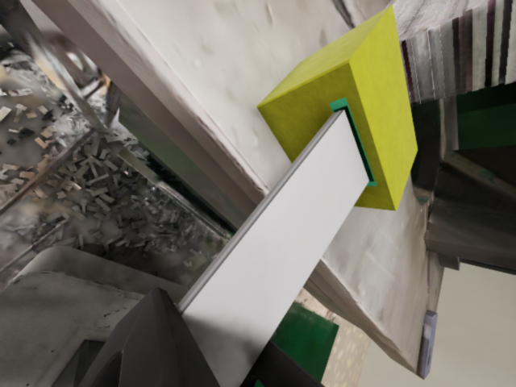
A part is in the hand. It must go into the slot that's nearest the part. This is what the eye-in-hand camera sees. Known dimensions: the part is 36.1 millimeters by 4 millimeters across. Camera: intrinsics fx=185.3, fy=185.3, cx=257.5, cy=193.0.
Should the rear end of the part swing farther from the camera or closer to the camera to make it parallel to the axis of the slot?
closer
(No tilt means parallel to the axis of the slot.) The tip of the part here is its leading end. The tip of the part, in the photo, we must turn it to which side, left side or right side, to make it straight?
left
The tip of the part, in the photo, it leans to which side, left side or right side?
right
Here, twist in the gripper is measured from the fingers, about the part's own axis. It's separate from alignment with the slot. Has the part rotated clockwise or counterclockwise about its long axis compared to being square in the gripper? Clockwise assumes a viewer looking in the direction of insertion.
clockwise
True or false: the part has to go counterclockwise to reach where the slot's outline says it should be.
True.
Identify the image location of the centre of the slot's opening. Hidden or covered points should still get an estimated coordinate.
[355, 149]
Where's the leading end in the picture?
[353, 150]
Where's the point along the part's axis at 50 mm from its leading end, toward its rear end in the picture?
[281, 252]
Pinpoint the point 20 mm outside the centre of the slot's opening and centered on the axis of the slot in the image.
[336, 185]
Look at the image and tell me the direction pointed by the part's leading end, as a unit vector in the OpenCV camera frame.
[0.62, -0.74, 0.27]
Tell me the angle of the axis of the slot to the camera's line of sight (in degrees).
42.7°
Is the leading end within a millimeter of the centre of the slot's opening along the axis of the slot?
yes
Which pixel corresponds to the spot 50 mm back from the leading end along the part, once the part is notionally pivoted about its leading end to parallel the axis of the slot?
[294, 258]
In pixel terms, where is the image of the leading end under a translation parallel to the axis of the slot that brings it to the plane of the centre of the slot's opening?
[353, 149]
